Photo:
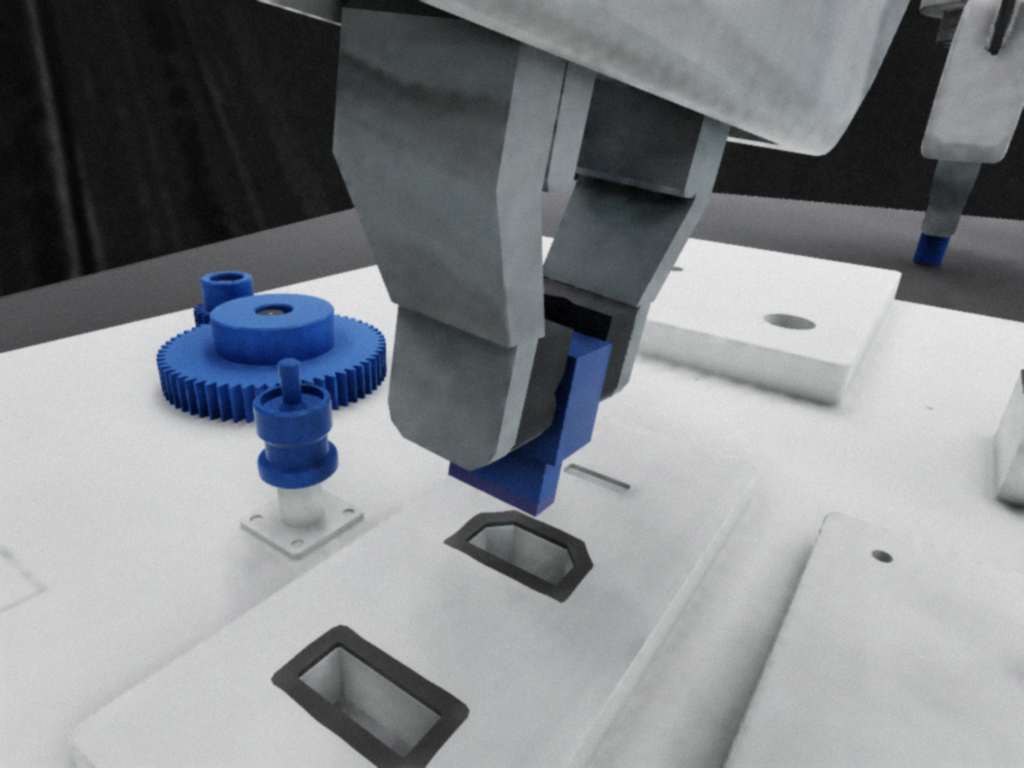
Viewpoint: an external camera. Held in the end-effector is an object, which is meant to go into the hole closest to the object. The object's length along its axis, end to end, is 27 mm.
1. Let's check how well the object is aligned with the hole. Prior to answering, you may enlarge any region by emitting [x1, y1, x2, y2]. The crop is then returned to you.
[380, 370, 640, 630]
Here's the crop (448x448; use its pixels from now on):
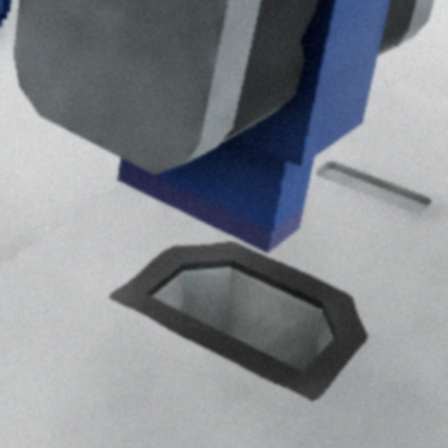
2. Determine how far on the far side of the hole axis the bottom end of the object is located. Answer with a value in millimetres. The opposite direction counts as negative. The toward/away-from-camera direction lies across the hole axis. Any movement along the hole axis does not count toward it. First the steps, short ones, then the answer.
Lower end at [212, 200], hole at [249, 305]
Gap along the axis ≈ 13.0 mm
Pushed straight in, it lands at [207, 311]
Its miss has a component of 8.5 px toward the camera
Scale that way ≈ 6.52 px/mm
Offset = 8.5 / 6.52 = 1.3 mm
Answer: -1.3
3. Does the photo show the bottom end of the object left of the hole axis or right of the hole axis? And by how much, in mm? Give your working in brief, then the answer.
Lower end at [212, 200], hole at [249, 305]
Gap along the axis ≈ 13.0 mm
Pushed straight in, it lands at [207, 311]
Its miss has a component of 41.2 px left
Scale that way ≈ 10.05 px/mm
Offset = 41.2 / 10.05 = 4.1 mm
Answer: left, 4.1 mm
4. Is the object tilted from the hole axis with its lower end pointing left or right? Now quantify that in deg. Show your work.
Lower end at [212, 200]
10 mm back along its center line: [229, 105]
If it were straight, that would be at [217, 106]
The difference has a component of 12.3 px right
At about 11.04 px/mm, that's 12.3 / 11.04 = 1.1 mm
Its top leans asin(1.1 / 10) = 6° that way, so its lower end points left
Answer: left, 6°
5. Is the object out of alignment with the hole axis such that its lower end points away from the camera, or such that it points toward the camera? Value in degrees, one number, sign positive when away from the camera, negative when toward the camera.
-4
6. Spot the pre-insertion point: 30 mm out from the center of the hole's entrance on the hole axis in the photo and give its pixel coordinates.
[267, 33]
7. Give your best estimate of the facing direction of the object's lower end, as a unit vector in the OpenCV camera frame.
[-0.16, 0.92, 0.35]
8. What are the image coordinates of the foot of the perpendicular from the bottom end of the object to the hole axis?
[256, 195]
